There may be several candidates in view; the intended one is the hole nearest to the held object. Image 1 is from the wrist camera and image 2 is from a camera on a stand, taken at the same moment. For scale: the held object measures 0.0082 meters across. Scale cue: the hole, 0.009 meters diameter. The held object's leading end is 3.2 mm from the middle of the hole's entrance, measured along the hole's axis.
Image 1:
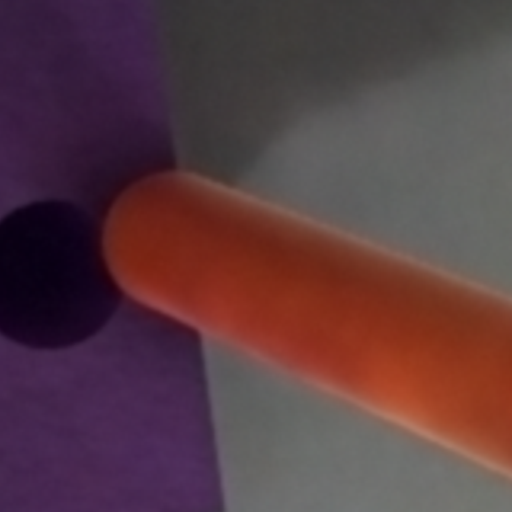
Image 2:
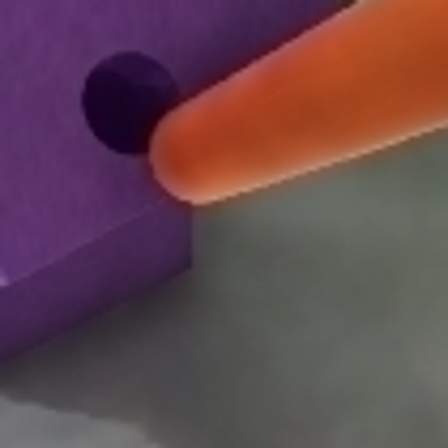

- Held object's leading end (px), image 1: x=169, y=238
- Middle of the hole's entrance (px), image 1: x=51, y=275
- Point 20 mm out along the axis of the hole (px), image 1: x=183, y=331
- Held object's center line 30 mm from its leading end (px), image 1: x=371, y=325
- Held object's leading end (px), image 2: x=195, y=154
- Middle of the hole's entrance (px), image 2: x=132, y=103
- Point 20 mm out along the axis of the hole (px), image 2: x=227, y=50
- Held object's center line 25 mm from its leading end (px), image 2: x=343, y=88
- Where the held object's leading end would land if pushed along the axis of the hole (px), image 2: x=181, y=159
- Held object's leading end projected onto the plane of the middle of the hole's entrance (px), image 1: x=149, y=231

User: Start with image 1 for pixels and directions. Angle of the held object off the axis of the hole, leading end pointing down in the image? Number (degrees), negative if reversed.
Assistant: -1

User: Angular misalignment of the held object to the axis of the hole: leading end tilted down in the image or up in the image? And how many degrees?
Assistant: Up, 1 degree

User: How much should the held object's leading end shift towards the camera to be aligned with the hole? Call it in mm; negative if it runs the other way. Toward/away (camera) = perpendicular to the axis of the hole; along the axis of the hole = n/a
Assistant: 4.4

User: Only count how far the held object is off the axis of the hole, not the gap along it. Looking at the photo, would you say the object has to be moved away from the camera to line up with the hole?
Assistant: No

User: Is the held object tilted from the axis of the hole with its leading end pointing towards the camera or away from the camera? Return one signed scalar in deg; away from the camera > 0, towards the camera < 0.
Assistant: 1

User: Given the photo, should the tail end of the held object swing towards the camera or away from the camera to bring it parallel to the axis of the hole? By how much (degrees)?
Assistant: Away, 1 degree

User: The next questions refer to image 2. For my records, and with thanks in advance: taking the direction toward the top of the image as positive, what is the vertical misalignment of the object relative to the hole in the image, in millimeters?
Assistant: -6.0 mm

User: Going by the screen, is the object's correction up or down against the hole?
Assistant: The correction is up on the screen.
